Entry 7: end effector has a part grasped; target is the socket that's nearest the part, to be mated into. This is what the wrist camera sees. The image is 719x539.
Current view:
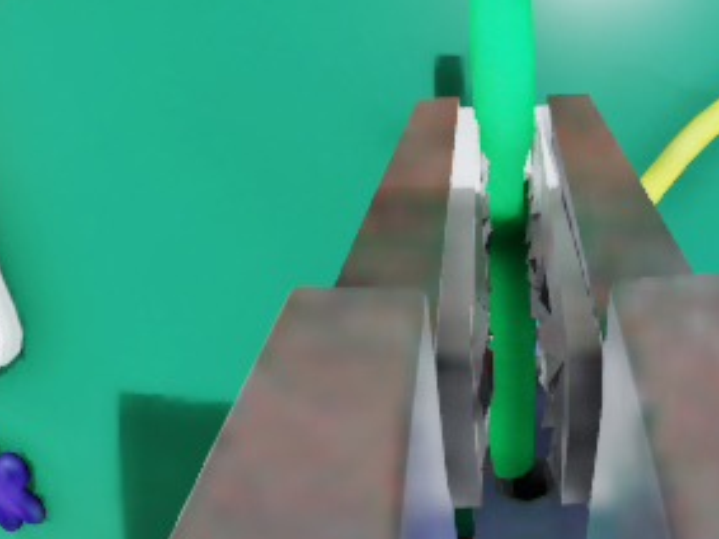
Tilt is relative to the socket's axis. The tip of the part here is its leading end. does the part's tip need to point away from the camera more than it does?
yes
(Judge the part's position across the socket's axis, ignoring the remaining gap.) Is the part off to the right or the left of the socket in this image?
The left
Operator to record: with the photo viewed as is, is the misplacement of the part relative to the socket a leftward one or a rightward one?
Leftward
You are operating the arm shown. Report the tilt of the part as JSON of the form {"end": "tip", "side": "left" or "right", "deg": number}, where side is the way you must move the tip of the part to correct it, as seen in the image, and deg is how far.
{"end": "tip", "side": "right", "deg": 5.0}
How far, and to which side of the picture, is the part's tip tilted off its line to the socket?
5.0° to the left
